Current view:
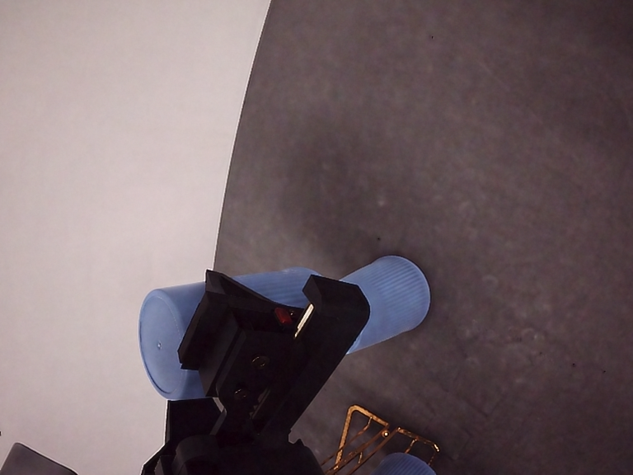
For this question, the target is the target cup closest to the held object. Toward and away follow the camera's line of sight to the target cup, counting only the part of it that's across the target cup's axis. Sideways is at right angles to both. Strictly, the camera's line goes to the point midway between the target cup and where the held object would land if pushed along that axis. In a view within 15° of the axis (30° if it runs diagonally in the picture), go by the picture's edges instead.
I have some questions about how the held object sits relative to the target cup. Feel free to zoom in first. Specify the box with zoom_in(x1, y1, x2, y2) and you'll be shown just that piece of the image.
zoom_in(160, 165, 470, 475)
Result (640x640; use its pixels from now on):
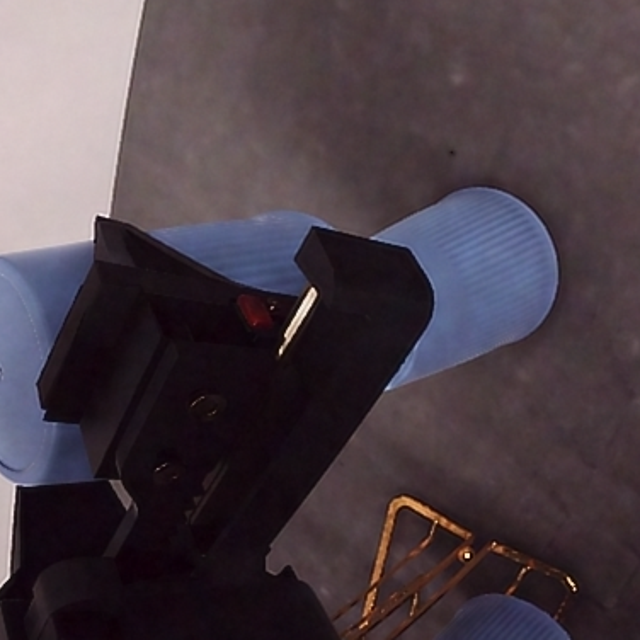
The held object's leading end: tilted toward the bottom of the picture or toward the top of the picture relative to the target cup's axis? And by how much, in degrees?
down, 6.7°
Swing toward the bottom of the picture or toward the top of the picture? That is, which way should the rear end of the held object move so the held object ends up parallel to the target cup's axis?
down
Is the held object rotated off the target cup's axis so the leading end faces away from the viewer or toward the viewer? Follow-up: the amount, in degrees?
away, 7.2°
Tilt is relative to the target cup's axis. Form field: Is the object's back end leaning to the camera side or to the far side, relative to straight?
The back end leans 7.2° to the camera side.
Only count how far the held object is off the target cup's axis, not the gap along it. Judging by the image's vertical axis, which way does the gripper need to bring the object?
Down
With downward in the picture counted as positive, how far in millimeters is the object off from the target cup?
-8.2 mm
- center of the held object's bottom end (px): (285, 331)
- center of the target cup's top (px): (356, 326)
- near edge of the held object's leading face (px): (380, 292)
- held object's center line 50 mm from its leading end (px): (174, 349)
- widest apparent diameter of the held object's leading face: 239 px
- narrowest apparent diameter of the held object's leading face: 183 px
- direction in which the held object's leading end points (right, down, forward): [0.60, 0.09, 0.79]
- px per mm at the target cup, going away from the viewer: 1.9
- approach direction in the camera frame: [0.65, -0.07, 0.76]
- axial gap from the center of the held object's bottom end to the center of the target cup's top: 0.0384 m
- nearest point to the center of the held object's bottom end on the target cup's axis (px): (288, 354)
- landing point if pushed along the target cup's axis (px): (353, 304)
